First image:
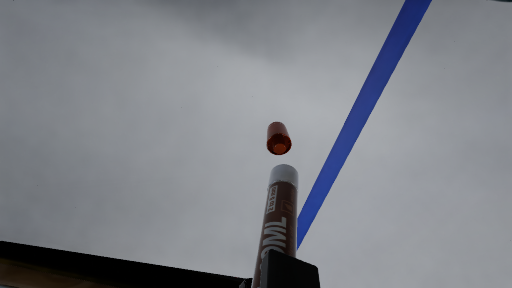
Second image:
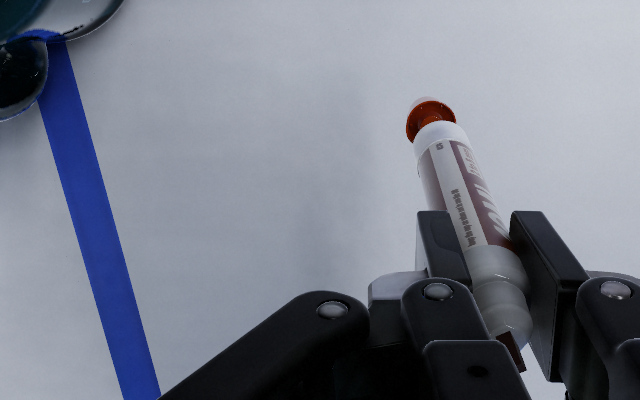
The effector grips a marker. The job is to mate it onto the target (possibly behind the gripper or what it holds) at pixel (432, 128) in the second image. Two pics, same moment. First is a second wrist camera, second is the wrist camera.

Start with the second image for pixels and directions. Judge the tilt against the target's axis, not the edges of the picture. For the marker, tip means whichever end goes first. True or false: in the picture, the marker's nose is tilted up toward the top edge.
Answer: True

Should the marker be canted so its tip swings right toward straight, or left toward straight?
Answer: Right
